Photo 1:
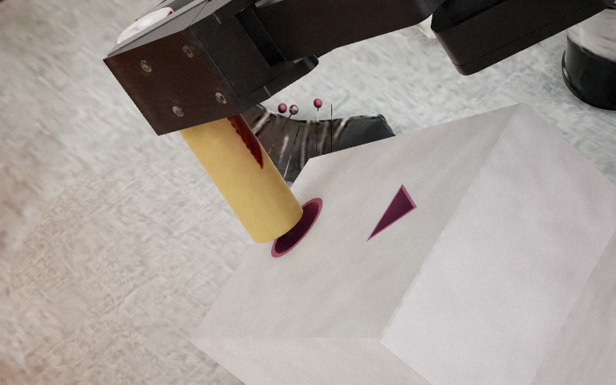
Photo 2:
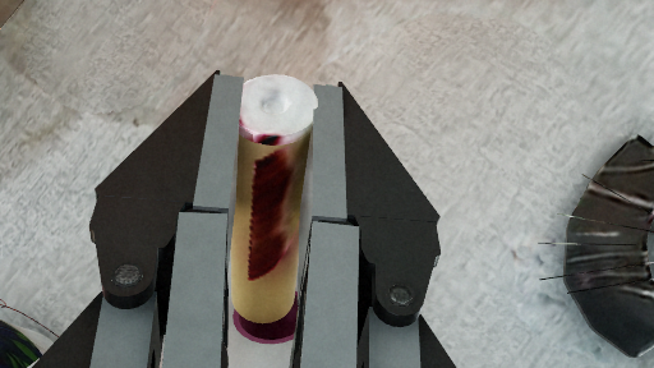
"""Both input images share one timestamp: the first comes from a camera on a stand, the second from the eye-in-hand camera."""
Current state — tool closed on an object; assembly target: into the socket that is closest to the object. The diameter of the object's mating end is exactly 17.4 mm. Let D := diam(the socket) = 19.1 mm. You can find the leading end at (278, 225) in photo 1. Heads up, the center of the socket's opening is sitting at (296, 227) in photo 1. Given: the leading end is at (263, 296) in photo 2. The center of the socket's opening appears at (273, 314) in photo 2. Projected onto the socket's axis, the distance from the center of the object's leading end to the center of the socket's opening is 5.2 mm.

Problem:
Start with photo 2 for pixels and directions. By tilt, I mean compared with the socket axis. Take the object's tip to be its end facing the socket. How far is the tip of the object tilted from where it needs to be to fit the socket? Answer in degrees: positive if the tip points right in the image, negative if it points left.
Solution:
-3.7°
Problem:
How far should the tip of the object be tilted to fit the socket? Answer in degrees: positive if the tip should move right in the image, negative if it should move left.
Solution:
+3.7°
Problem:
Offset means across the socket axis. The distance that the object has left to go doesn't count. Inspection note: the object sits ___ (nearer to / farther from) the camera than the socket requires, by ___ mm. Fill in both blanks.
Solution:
Farther from, 1.8 mm
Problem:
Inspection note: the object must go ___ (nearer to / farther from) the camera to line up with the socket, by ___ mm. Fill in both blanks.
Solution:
Nearer to, 1.8 mm
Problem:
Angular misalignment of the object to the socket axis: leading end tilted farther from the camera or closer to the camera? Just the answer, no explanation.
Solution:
farther
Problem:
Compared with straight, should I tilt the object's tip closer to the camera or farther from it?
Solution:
Closer to the camera.
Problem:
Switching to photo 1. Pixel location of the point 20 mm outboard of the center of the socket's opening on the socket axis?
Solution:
(245, 185)
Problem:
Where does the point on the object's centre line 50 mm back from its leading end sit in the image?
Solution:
(185, 86)
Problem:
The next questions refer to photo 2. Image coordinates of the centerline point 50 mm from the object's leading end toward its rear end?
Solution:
(270, 173)
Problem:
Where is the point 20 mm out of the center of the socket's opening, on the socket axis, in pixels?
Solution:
(270, 257)
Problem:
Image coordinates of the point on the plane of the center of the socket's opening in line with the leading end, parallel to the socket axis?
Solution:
(263, 310)
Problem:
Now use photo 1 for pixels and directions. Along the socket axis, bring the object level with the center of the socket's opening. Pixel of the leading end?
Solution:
(291, 235)
